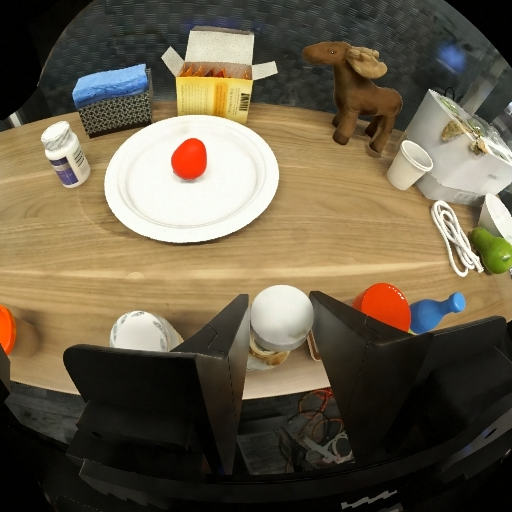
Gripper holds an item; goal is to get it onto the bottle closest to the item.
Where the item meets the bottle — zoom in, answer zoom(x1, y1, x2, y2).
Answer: zoom(210, 260, 330, 380)
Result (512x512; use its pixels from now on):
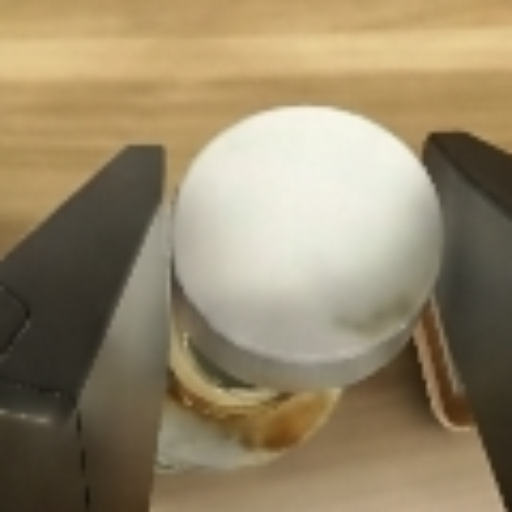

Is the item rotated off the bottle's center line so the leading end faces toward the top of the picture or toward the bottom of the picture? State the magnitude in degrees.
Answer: down, 9 deg

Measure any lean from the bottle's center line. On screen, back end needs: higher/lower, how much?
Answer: Lower, 9°

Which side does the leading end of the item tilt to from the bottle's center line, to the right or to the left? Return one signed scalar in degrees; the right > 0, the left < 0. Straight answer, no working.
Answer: 10

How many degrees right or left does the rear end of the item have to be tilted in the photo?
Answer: 10° right.

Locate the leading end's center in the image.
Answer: (299, 265)

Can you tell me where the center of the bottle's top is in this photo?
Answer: (252, 321)

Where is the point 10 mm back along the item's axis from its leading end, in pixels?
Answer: (307, 230)

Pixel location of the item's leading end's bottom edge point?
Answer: (304, 394)

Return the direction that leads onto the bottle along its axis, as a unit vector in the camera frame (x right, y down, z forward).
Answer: [-0.16, 0.43, 0.89]

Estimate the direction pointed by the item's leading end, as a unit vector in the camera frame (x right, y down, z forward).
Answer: [0.02, 0.56, 0.83]

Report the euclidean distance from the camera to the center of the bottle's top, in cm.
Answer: 15.3 cm

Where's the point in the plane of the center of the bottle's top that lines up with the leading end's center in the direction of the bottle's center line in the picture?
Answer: (227, 320)
